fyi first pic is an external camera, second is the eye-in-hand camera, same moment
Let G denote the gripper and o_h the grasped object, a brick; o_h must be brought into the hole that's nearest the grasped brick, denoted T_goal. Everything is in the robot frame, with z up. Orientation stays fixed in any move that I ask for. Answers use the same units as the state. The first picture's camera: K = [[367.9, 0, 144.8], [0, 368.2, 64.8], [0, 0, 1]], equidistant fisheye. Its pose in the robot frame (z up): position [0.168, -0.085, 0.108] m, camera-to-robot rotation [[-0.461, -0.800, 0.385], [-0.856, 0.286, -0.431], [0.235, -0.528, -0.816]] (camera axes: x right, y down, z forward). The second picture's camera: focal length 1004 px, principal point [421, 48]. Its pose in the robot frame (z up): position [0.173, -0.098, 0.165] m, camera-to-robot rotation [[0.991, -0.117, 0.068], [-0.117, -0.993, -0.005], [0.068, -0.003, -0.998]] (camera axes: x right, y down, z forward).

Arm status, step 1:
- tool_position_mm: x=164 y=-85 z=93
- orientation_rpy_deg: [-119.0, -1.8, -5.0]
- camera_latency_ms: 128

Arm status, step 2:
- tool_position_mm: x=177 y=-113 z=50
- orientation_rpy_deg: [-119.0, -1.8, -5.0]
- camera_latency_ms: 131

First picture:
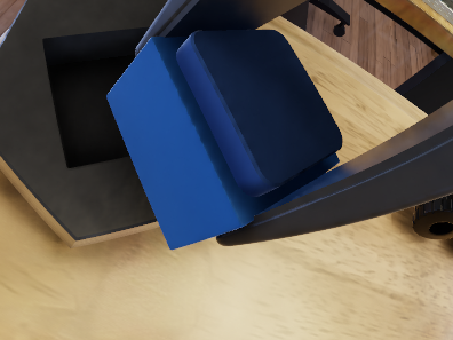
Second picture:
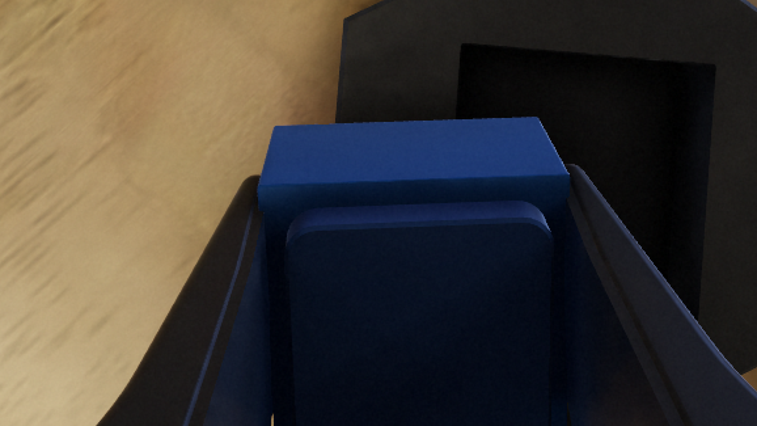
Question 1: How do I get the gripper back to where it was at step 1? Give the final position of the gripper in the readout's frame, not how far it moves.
x=164 y=-85 z=93

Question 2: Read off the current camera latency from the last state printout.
131 ms

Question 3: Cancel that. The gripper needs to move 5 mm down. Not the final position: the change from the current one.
x=0 y=0 z=-5

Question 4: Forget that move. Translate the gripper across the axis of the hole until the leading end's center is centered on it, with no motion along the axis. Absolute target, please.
x=202 y=-110 z=50
